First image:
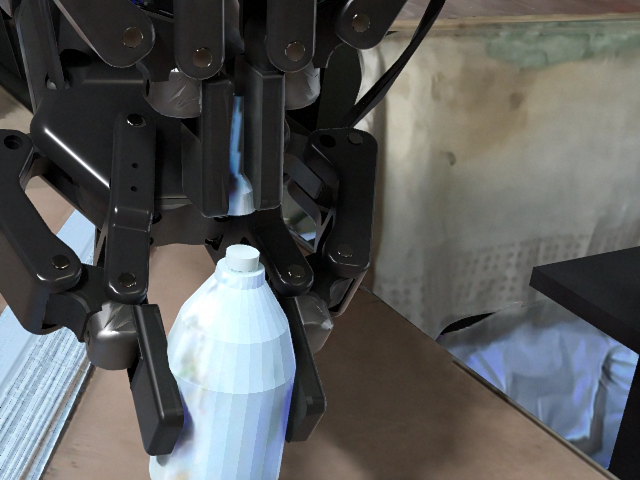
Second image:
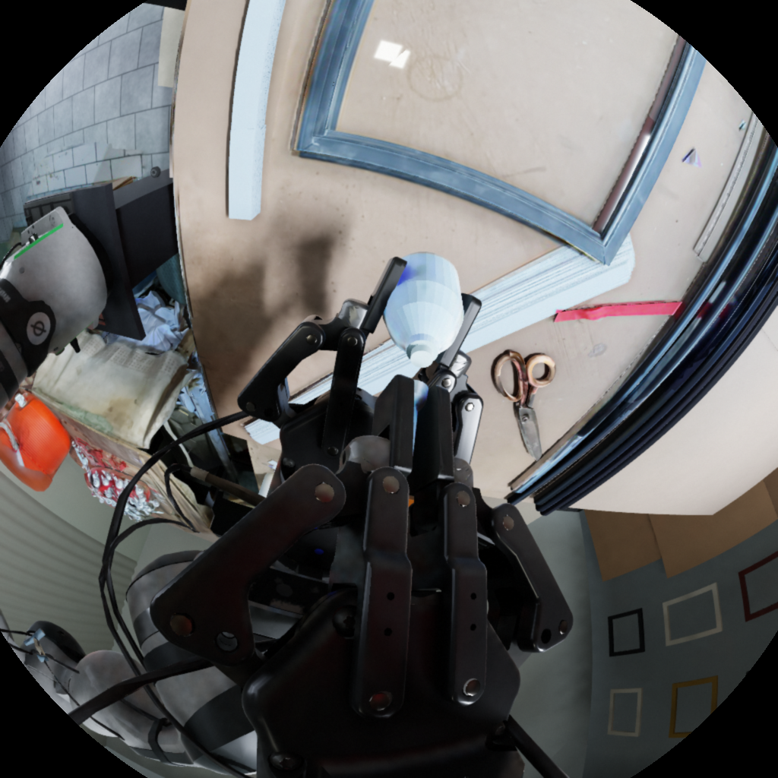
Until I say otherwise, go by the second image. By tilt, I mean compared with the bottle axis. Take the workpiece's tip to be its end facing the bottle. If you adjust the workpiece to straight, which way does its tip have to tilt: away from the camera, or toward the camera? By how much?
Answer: Away from the camera, 4 degrees

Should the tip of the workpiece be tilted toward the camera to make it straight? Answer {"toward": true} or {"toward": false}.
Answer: {"toward": false}

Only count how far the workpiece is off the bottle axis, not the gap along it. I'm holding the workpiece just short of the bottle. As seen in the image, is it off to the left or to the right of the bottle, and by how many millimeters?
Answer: To the left, 3 mm

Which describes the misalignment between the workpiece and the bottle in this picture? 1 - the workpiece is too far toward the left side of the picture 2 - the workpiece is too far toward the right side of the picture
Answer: 1

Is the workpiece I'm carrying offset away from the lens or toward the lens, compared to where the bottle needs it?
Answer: It's offset away from the lens.

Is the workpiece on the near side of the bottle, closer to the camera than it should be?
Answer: No

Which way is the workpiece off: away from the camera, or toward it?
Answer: away
